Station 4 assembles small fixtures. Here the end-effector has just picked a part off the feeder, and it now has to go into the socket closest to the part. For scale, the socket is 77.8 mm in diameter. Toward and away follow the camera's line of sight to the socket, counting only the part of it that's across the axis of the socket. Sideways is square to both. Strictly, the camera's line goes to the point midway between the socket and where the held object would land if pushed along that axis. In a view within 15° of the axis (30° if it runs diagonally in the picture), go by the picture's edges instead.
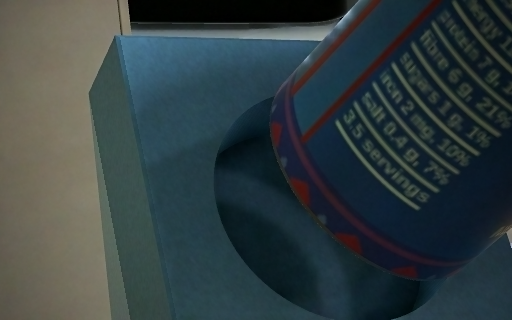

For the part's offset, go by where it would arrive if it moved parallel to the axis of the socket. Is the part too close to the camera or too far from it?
Too far
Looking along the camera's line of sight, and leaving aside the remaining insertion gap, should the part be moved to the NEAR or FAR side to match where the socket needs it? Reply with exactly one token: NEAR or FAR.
NEAR
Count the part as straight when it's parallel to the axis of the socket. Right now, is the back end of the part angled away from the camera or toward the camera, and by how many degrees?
Away from the camera, 16 degrees
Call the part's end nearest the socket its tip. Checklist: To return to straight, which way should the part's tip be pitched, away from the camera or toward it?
The tip should be pitched 16° away from the camera.
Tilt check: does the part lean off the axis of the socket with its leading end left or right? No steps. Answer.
Left
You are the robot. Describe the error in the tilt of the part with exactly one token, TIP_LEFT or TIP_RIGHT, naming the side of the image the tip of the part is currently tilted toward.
TIP_LEFT
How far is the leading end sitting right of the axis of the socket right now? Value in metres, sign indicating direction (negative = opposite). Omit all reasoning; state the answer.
0.003
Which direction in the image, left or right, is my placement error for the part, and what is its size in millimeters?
Right, 3 mm
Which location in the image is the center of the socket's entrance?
(338, 202)
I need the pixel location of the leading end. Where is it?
(374, 173)
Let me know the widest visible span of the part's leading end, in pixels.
256
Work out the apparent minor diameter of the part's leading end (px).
144
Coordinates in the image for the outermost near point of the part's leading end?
(328, 237)
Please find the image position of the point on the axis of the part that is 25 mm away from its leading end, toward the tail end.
(428, 121)
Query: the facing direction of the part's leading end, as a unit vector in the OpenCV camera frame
[-0.55, 0.58, 0.61]
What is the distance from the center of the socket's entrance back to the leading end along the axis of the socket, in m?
0.017
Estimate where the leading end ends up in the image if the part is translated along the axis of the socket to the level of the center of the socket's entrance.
(350, 203)
